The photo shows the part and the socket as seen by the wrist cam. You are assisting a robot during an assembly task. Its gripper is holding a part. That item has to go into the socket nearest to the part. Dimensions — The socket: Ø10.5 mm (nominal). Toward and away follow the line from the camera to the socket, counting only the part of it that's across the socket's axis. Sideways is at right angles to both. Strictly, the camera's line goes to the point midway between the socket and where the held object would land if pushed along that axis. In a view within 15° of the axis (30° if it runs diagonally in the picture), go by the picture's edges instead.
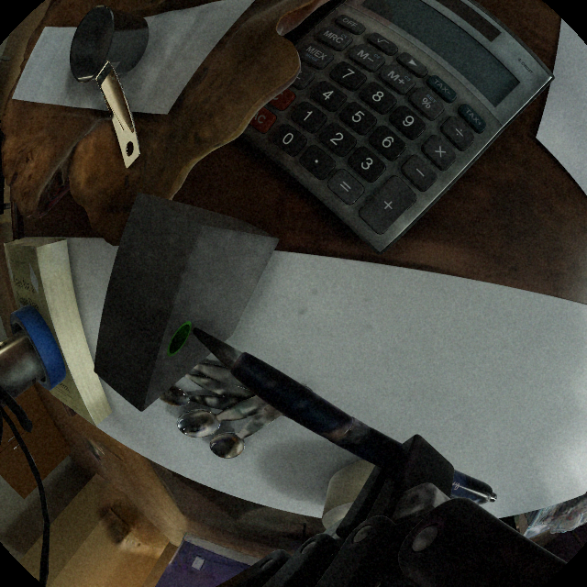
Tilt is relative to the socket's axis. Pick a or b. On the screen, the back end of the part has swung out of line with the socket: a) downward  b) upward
a
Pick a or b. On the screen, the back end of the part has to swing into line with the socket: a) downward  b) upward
b
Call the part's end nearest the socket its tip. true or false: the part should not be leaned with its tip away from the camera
false
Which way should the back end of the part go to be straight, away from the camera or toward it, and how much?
Toward the camera, 2 degrees.
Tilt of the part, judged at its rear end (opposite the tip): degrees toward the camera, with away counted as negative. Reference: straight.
-2°
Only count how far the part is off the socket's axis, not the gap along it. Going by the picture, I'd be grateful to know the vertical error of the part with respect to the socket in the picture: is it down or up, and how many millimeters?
Up, 4.9 mm
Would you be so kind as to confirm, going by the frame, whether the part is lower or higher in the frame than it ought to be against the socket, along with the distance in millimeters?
Higher, 4.9 mm
